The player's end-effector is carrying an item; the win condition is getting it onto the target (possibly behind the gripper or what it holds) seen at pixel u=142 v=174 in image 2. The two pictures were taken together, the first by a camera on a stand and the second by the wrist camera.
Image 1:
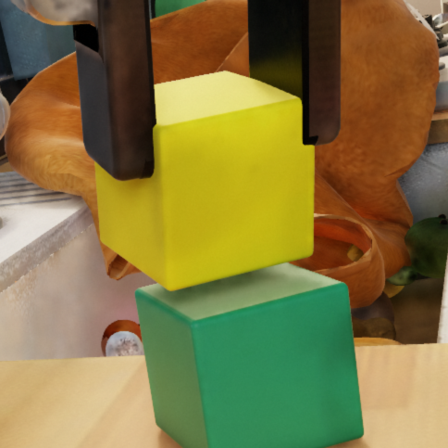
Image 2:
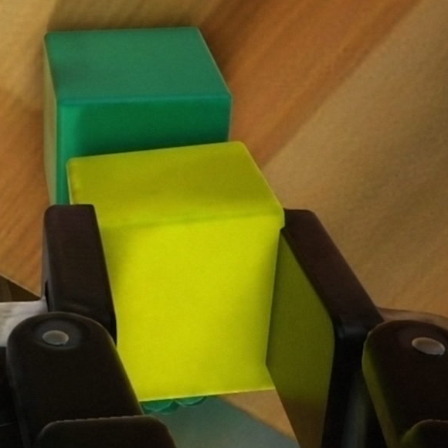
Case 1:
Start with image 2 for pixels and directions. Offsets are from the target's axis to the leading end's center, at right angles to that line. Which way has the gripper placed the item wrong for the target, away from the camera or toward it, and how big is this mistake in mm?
Away from the camera, 7 mm.
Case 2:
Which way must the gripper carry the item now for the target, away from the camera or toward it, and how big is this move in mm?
Toward the camera, 7 mm.
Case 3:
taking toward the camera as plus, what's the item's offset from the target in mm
-7 mm
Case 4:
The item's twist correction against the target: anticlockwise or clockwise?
The twist correction is clockwise.
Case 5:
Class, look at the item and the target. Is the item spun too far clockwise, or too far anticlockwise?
anticlockwise
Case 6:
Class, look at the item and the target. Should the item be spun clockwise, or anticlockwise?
clockwise
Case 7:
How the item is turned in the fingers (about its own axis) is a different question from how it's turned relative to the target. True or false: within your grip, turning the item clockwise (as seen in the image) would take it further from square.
False
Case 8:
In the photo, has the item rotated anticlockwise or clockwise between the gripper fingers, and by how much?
It has rotated 8° anticlockwise between the fingers.
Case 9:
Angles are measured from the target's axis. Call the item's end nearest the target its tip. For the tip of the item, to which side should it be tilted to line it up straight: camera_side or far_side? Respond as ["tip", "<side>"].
["tip", "camera_side"]
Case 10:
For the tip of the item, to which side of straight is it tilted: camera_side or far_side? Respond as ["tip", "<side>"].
["tip", "far_side"]
